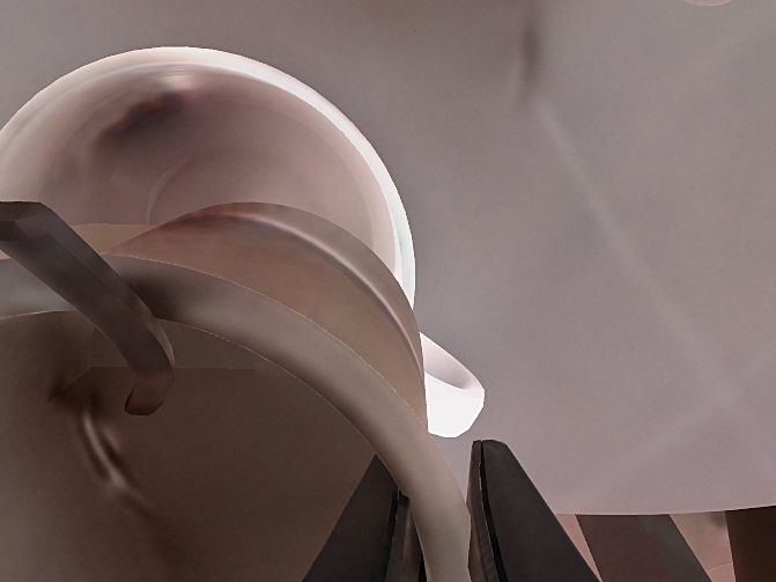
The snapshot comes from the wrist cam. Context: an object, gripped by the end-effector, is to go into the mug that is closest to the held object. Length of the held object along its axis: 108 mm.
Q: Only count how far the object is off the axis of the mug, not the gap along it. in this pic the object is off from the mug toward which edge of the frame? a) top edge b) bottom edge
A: b

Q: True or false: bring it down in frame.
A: False

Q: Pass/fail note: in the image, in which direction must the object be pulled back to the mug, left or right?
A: Left

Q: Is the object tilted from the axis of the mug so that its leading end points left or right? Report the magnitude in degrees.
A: 1° right

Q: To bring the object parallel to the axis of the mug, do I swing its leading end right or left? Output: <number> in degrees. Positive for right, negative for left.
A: -1

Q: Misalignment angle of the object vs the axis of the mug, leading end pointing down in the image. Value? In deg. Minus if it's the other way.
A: -1

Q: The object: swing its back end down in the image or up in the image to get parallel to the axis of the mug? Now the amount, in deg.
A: 1° up
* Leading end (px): (257, 365)
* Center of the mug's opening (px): (189, 278)
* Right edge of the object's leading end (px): (423, 364)
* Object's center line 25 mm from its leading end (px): (230, 412)
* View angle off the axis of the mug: 20°
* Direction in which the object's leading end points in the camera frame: [-0.03, -0.20, 0.98]
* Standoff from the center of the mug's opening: 13 mm
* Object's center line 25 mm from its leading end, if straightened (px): (232, 411)
